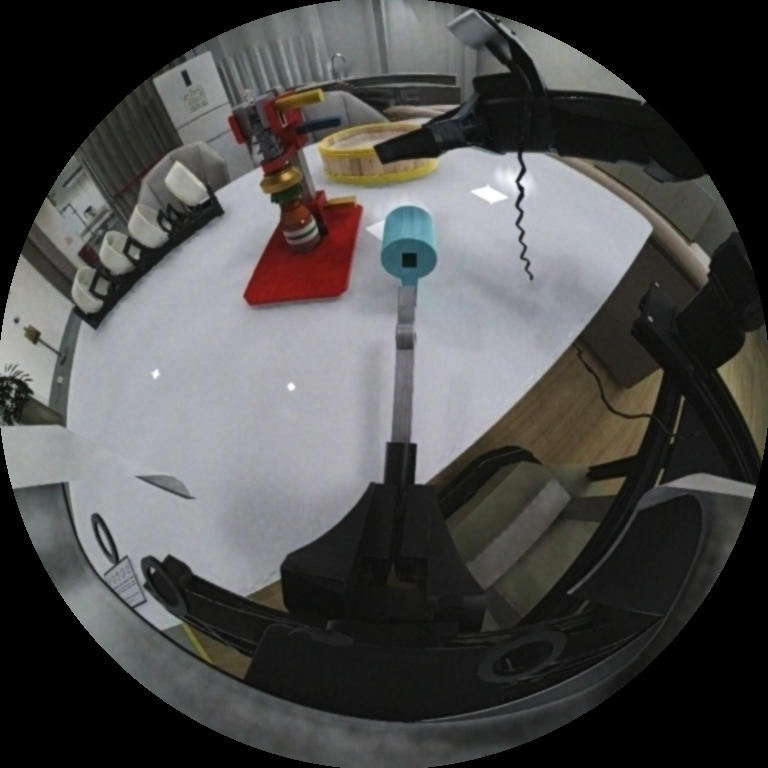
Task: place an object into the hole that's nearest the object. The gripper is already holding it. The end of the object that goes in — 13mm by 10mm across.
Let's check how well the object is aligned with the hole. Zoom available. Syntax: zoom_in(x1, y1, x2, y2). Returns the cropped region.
zoom_in(340, 250, 480, 390)
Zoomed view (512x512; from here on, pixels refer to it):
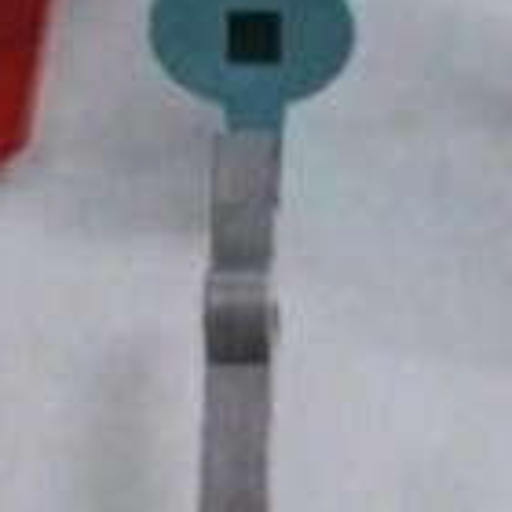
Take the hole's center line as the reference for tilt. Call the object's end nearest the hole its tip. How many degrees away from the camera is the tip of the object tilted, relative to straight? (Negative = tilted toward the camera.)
-9°
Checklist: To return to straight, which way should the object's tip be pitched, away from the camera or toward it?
The tip should be pitched 9° away from the camera.
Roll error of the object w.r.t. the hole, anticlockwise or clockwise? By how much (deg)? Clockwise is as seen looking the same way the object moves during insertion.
Anticlockwise, 6°
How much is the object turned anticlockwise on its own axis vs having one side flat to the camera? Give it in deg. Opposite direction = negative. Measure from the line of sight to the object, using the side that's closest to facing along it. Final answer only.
8
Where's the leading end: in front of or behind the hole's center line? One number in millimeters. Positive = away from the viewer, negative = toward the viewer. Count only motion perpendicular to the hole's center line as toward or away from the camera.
-1
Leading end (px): [249, 150]
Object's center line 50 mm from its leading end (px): [239, 422]
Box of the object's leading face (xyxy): [214, 128, 281, 171]
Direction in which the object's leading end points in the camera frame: [0.06, -0.97, 0.23]
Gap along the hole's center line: 31 mm
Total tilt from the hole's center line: 9°
